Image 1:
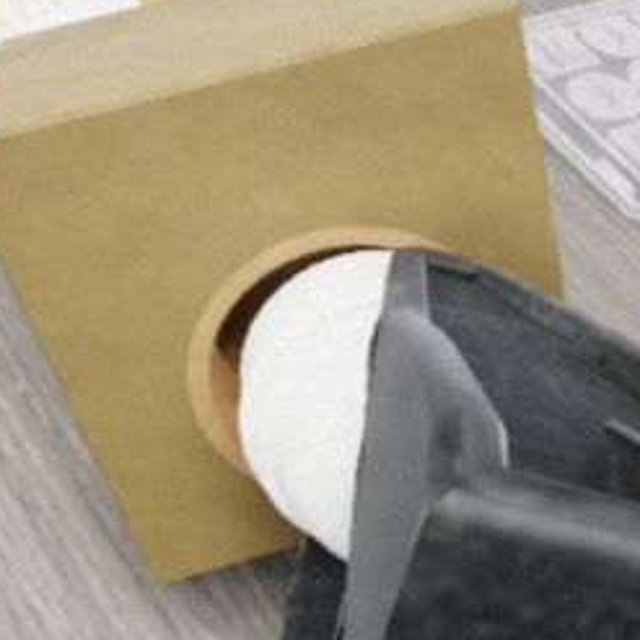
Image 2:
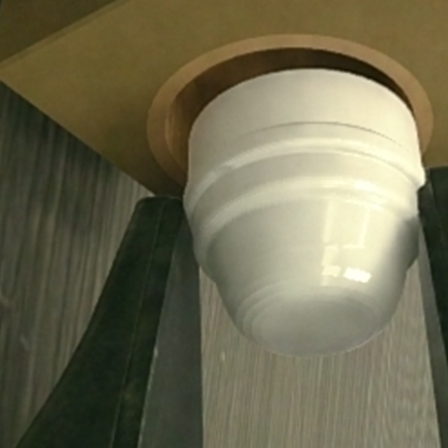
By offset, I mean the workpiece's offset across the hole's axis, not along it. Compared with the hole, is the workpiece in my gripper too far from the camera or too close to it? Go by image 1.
It's too close to the camera.

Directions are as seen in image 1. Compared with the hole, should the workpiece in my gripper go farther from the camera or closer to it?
It should go farther from the camera.

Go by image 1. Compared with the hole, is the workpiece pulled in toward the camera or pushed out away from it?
Pulled in

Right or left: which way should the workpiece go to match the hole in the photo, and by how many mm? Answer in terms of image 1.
Left, 2.6 mm

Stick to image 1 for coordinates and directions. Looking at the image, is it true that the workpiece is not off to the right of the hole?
No

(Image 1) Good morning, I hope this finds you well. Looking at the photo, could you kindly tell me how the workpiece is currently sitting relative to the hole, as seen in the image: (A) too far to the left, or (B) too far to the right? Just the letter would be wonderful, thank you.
B
